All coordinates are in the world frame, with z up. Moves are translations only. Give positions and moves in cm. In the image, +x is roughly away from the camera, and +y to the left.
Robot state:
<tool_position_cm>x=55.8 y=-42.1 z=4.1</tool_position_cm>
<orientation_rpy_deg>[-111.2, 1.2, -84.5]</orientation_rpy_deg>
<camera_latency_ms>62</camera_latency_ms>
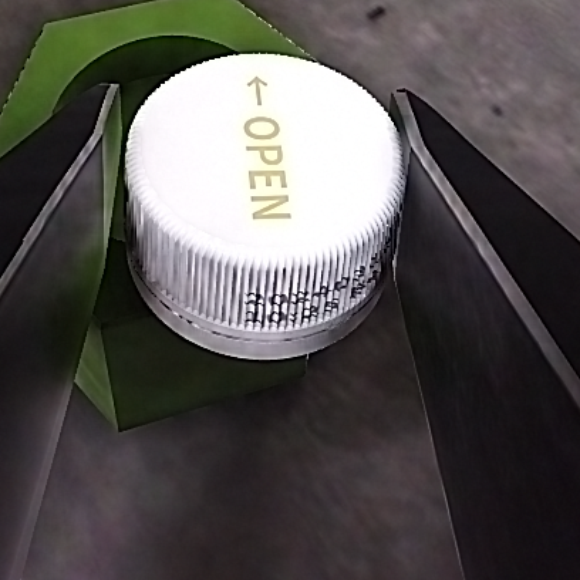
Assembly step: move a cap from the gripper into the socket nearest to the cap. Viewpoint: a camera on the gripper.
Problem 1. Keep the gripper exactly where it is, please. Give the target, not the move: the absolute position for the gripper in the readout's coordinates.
x=55.8 y=-42.1 z=4.1
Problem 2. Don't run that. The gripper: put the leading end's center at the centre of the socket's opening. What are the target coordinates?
x=57.4 y=-40.8 z=3.5
